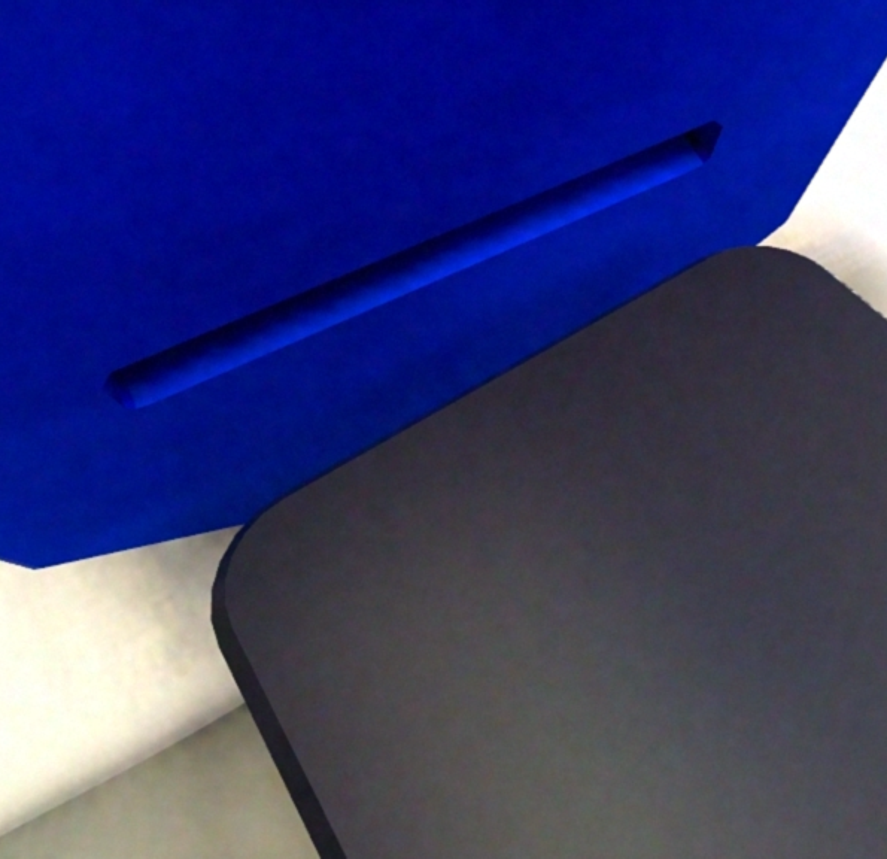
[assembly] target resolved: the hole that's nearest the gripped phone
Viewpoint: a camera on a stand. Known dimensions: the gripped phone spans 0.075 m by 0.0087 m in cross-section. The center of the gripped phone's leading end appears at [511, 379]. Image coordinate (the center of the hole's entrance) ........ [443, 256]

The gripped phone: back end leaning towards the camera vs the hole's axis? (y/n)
yes
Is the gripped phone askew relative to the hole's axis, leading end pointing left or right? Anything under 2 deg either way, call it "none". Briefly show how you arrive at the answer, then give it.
Leading end at [511, 379]
50 mm back along its center line: [839, 770]
If it were straight, that would be at [752, 808]
The difference has a component of 87.0 px right
At about 11.12 px/mm, that's 87.0 / 11.12 = 7.8 mm
Its back end leans asin(7.8 / 50) = 9° that way, so its leading end points left
So: left
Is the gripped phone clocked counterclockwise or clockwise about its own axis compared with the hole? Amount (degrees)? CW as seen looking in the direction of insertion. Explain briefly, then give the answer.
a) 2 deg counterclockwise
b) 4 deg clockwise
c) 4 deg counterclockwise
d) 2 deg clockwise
Across its leading end, its midline runs from [238, 534] to [731, 253]
Matched to the hole, that would run from [243, 539] to [732, 246]
So it's rolled about 2° clockwise
So: d
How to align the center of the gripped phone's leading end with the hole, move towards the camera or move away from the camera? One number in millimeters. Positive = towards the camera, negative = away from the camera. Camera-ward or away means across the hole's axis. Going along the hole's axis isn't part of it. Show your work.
Leading end at [511, 379], hole at [443, 256]
Gap along the axis ≈ 16.8 mm
Pushed straight in, it lands at [443, 257]
Its miss has a component of 0.8 px away from the camera
Scale that way ≈ 4.21 px/mm
Offset = 0.8 / 4.21 = 0.2 mm
So: 0.2
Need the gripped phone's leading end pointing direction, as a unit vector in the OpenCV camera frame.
[-0.58, -0.68, 0.45]
